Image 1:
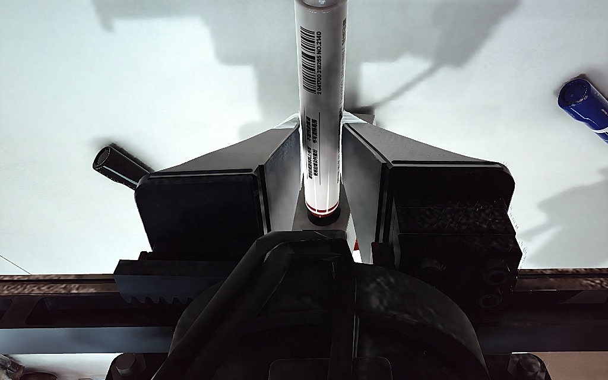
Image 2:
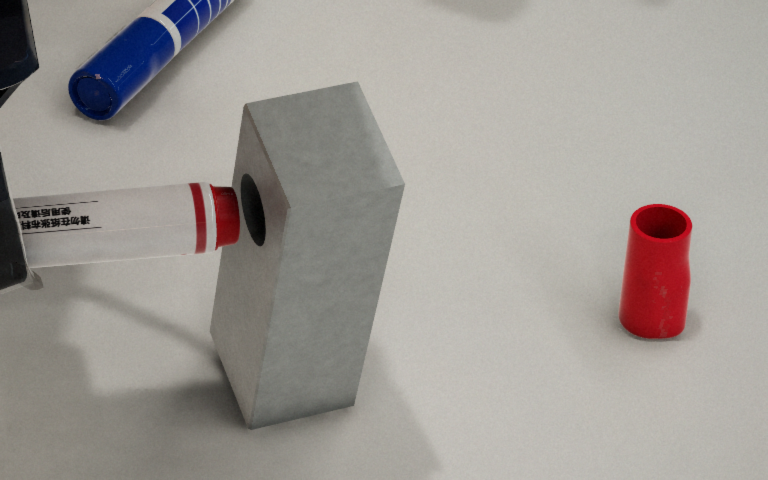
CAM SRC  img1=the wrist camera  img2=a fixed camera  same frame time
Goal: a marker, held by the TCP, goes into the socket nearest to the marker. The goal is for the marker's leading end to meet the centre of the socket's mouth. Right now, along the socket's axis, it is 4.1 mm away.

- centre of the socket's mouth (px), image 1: (323, 211)
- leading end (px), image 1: (321, 207)
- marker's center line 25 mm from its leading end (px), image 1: (321, 177)
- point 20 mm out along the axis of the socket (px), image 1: (316, 188)
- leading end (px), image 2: (235, 214)
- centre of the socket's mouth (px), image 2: (253, 209)
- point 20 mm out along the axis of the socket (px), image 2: (165, 228)
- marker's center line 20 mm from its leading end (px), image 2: (144, 221)
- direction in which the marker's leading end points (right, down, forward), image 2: [0.97, -0.08, 0.22]
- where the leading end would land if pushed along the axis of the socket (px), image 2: (253, 210)
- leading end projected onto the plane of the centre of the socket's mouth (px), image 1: (323, 211)

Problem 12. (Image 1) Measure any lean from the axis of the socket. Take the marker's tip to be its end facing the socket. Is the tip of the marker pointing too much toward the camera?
No

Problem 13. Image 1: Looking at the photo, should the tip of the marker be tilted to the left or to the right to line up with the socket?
To the right.

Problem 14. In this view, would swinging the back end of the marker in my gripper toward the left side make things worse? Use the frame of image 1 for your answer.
No
